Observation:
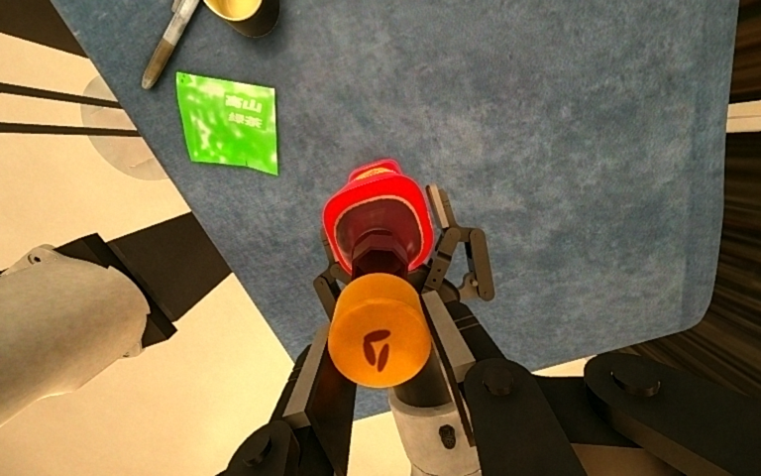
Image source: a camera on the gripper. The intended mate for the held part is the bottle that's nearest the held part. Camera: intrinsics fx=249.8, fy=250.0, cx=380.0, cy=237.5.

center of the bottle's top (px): (379, 272)
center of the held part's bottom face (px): (379, 312)
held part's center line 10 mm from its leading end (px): (379, 330)
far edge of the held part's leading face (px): (379, 348)
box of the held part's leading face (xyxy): [335, 272, 422, 348]
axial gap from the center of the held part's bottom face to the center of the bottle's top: 18.7 mm
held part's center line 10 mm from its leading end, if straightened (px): (379, 332)
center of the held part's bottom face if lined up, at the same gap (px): (380, 299)
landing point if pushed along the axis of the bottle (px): (378, 284)
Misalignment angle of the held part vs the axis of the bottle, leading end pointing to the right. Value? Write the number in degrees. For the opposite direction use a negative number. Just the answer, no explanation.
-0.5
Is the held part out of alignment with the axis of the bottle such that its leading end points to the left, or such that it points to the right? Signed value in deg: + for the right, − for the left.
-0.5
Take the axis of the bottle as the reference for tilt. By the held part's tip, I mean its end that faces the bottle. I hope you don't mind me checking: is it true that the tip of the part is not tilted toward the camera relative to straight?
Yes
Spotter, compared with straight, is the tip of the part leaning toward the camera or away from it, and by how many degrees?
Away from the camera, 5.0°
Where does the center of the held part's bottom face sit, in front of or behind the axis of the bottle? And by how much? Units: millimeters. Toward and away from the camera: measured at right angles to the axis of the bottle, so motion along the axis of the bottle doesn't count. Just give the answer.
5.5 mm behind
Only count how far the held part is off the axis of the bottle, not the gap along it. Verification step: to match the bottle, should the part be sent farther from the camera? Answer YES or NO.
NO
